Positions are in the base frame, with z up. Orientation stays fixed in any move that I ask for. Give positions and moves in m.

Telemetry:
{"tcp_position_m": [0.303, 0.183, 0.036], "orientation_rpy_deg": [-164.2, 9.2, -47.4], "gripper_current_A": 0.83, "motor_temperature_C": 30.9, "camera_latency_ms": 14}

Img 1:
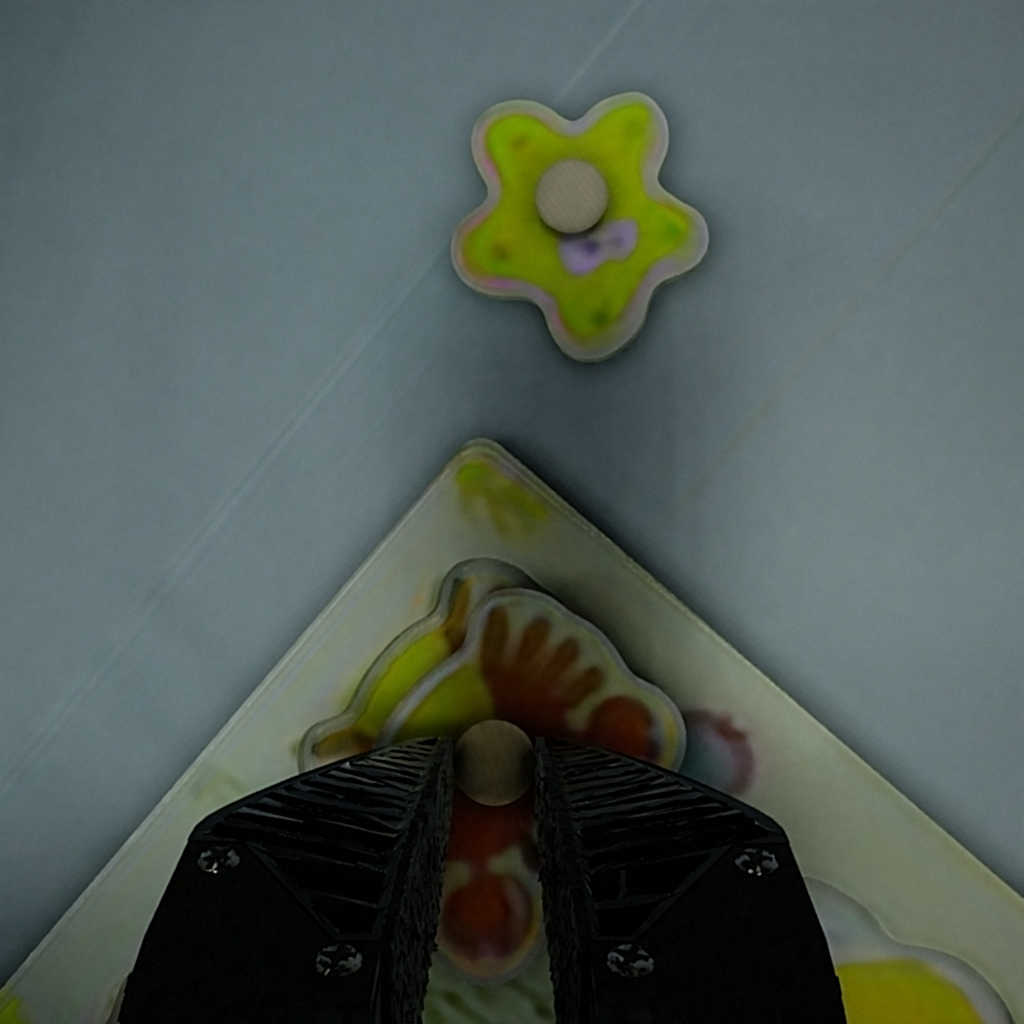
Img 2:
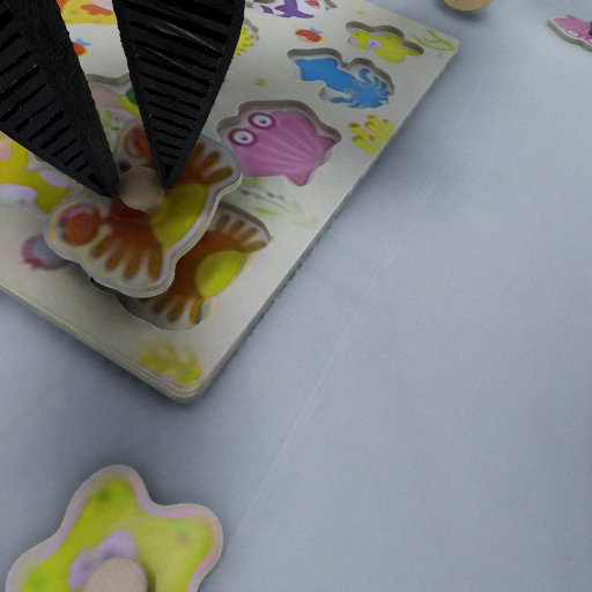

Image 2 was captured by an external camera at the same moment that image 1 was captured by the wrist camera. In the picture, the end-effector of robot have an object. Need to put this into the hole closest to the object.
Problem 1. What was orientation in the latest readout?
[-164.2, 9.2, -47.4]

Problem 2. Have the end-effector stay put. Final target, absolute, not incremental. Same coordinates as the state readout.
[0.303, 0.183, 0.036]

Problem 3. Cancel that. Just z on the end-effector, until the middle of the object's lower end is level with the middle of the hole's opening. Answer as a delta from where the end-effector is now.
[0.000, 0.000, -0.019]
